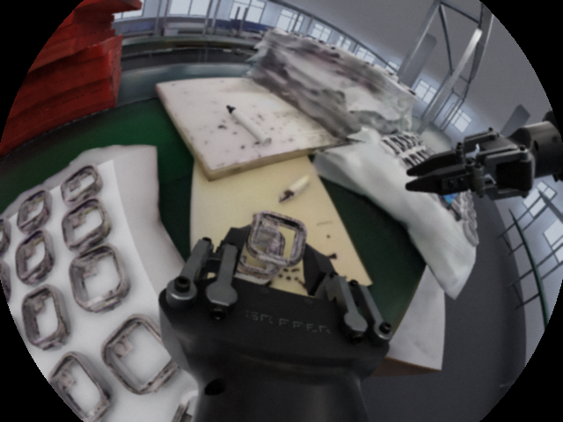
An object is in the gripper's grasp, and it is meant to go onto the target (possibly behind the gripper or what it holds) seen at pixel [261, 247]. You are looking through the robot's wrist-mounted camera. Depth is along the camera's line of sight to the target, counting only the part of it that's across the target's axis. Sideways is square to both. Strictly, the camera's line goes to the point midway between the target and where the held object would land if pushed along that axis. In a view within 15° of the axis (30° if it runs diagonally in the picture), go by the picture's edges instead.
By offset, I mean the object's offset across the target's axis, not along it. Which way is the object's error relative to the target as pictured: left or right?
Right
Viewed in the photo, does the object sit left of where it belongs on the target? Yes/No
No
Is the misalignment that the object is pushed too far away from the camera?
Yes
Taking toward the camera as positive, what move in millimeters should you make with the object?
7 mm
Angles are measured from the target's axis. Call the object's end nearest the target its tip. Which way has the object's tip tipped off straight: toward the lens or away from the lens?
Away from the lens, by 10.9°.
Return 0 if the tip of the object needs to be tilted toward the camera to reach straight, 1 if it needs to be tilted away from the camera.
0
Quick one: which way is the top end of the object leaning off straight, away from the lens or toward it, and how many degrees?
Toward the lens, 10.9°
